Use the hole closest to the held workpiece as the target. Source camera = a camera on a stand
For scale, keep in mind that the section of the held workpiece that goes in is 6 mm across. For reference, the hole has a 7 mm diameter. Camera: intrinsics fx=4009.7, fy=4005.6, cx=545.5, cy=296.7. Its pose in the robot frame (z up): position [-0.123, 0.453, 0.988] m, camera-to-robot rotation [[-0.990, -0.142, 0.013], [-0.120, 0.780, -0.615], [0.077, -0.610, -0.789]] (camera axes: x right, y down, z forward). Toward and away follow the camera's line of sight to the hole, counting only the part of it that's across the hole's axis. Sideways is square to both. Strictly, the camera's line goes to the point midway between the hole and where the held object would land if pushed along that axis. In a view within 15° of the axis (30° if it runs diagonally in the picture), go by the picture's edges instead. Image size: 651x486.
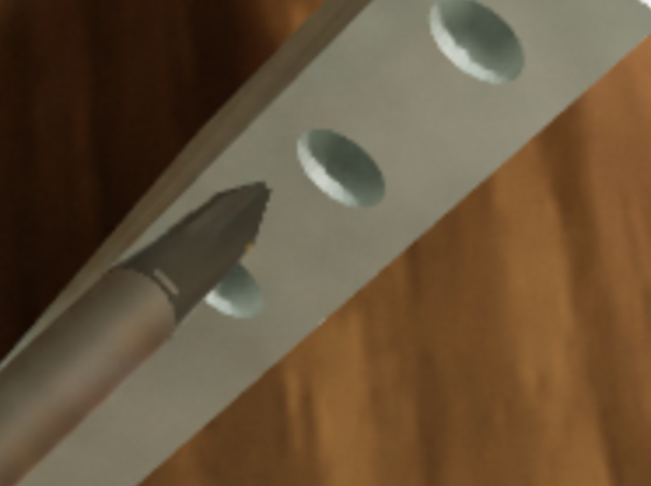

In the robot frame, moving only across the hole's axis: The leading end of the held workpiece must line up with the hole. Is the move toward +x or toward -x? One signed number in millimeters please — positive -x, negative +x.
2.2

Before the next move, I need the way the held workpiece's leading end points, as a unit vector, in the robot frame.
[-0.40, -0.89, -0.19]

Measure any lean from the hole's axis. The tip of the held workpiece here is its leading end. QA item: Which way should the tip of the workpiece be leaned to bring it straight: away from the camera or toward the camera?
The tip should be leaned 10° toward the camera.

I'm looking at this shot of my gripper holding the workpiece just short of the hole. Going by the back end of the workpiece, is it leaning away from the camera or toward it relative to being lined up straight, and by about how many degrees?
Toward the camera, 10°

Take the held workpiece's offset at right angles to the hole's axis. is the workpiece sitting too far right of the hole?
no

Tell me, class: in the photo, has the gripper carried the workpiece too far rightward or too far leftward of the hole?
It has carried it too far leftward.

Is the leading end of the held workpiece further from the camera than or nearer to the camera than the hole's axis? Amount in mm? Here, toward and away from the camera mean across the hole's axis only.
1.3 mm nearer

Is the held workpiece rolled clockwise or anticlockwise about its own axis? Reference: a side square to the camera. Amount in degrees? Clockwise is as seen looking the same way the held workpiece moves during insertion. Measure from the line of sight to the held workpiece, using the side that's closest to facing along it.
6 degrees clockwise

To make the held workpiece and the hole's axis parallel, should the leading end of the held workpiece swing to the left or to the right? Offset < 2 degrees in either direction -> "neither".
Left

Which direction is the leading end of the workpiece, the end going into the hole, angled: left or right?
right

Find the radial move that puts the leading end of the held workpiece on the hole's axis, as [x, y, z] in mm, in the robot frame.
[-2.2, 0.9, -2.4]
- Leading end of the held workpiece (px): [263, 188]
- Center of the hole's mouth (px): [341, 168]
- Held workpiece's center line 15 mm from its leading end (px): [136, 306]
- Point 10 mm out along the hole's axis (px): [261, 266]
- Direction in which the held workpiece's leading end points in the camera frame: [0.49, -0.52, 0.70]
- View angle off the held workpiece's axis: 48 degrees
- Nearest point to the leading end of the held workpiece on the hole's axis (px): [294, 226]
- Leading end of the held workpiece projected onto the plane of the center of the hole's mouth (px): [311, 130]
